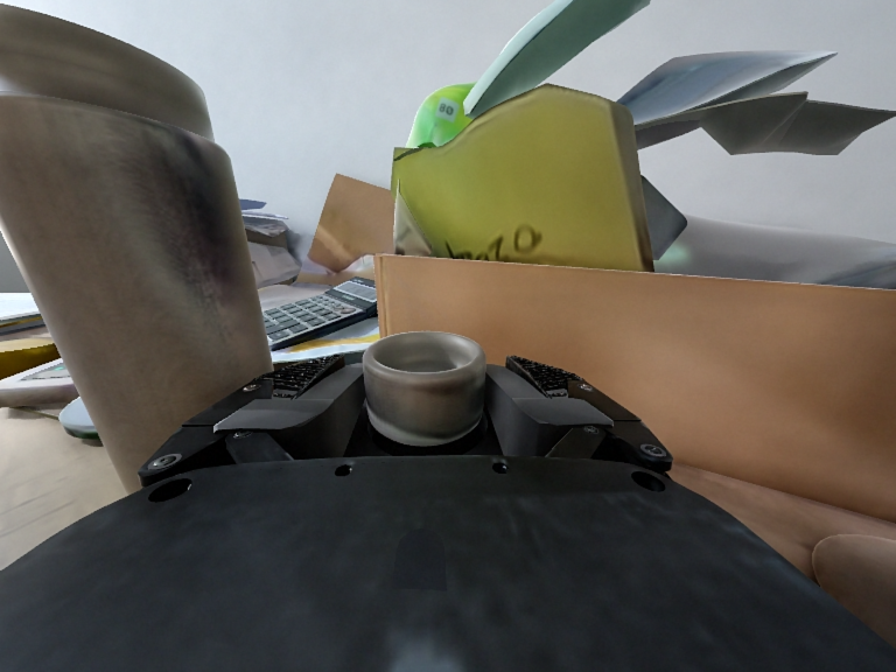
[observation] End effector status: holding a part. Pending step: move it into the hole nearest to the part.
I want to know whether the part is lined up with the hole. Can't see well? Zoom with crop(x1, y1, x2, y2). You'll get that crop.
crop(330, 250, 560, 480)
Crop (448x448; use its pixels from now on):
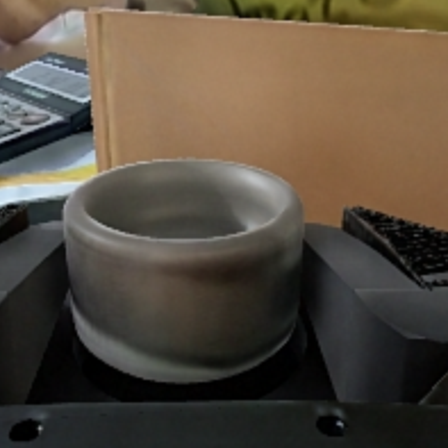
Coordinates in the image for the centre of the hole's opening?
[191, 327]
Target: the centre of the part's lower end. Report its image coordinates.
[187, 312]
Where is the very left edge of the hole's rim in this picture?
[74, 330]
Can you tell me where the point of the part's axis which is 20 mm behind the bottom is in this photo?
[187, 248]
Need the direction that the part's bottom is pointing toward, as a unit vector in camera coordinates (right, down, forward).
[-0.02, 0.94, 0.33]
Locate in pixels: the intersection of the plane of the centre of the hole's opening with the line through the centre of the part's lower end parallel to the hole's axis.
[187, 316]
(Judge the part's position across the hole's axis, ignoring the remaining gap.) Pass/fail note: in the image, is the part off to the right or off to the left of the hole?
Off to the left
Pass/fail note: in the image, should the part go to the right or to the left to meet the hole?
To the right
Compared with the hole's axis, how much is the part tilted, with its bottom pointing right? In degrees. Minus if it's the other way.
0
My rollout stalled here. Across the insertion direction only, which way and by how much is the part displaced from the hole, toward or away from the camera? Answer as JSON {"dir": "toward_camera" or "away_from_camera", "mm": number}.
{"dir": "away_from_camera", "mm": 5}
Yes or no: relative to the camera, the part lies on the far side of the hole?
Yes
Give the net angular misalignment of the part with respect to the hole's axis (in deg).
0°
